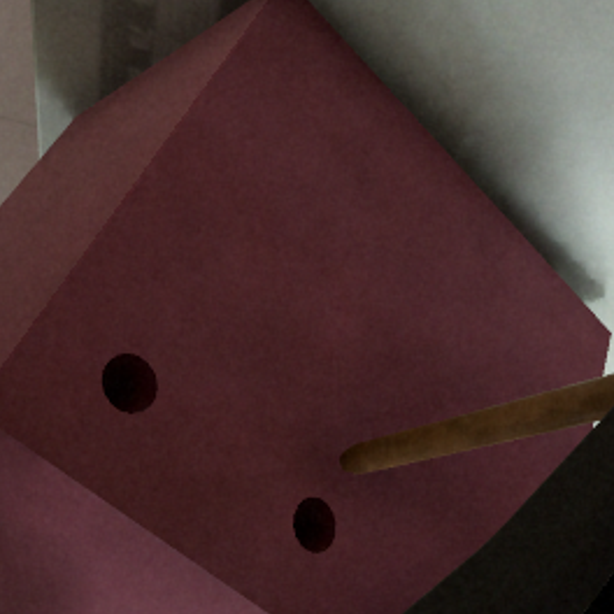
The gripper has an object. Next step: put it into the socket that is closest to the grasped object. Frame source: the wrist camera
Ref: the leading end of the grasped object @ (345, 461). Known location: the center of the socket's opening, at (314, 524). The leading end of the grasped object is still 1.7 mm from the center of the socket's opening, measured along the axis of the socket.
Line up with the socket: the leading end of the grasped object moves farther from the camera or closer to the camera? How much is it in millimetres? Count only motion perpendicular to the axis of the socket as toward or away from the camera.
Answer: closer, 6.1 mm
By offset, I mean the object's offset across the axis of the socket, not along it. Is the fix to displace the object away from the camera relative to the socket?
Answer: No
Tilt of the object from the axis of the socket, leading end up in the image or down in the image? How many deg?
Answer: up, 3°
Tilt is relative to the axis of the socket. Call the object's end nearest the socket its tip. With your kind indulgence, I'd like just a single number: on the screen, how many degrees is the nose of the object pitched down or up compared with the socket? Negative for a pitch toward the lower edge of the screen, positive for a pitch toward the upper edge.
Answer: +3°
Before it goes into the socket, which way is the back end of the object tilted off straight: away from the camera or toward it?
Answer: The back end is tilted 9° away from the camera.
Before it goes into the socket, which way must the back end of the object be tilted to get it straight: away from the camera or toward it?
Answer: The back end must be tilted 9° toward the camera.
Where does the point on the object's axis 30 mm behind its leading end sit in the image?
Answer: (547, 412)
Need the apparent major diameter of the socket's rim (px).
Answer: 56 px
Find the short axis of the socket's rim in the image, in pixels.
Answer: 42 px
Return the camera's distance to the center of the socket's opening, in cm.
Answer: 14.5 cm
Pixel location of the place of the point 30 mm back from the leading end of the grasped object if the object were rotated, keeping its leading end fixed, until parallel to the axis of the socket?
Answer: (524, 403)
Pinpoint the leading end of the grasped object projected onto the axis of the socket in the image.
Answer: (324, 521)
